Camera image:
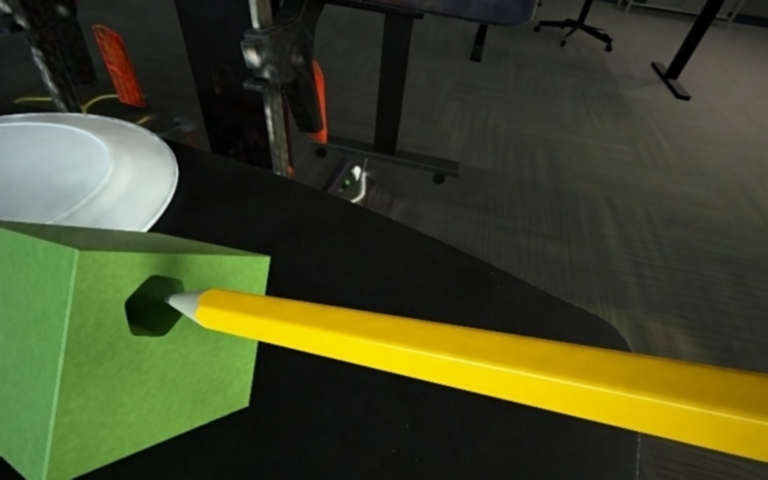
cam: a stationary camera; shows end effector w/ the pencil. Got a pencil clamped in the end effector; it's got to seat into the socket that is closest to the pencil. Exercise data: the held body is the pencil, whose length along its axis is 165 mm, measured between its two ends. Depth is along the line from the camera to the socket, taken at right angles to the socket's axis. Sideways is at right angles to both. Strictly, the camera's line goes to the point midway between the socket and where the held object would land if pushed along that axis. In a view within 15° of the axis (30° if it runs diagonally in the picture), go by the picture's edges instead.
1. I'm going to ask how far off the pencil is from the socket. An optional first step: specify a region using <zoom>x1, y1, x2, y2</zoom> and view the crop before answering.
<zoom>60, 180, 290, 410</zoom>
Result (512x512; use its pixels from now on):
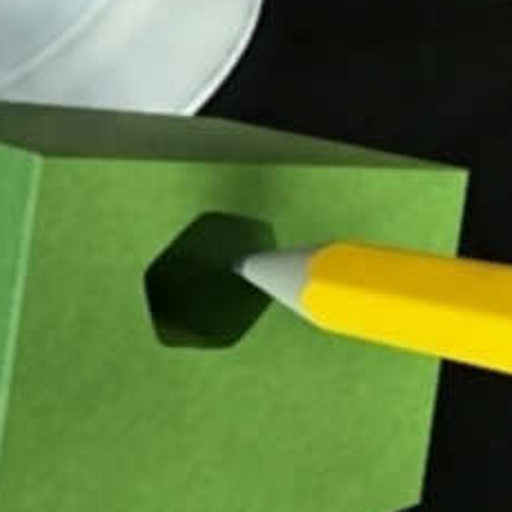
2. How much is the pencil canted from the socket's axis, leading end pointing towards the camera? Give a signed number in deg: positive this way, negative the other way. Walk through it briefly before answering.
Leading end at (240, 264)
20 mm back along its center line: (389, 293)
If it were straight, that would be at (394, 314)
The difference has a component of 12.6 px closer to the camera
At about 9.22 px/mm, that's 12.6 / 9.22 = 1.4 mm
Its rear end leans asin(1.4 / 20) = 4° that way, so its leading end points farther from the camera
Answer: -4
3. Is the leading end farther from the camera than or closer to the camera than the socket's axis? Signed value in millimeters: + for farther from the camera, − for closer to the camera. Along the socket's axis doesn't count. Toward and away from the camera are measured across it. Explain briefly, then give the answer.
Leading end at (240, 264), socket at (218, 281)
Gap along the axis ≈ 4.0 mm
Pushed straight in, it lands at (213, 255)
Its miss has a component of 17.0 px closer to the camera
Scale that way ≈ 9.71 px/mm
Offset = 17.0 / 9.71 = 1.8 mm
Answer: -1.8
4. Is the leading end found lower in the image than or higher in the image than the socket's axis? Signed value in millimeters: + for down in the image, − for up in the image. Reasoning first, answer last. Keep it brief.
Leading end at (240, 264), socket at (218, 281)
Gap along the axis ≈ 4.0 mm
Pushed straight in, it lands at (213, 255)
Its miss has a component of 23.0 px up in the image
Scale that way ≈ 11.44 px/mm
Offset = 23.0 / 11.44 = 2.0 mm
Answer: -2.0
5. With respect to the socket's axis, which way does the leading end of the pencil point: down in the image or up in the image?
Down
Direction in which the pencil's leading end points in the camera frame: [-0.87, -0.04, 0.49]
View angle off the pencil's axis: 33°
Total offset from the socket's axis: 2.7 mm
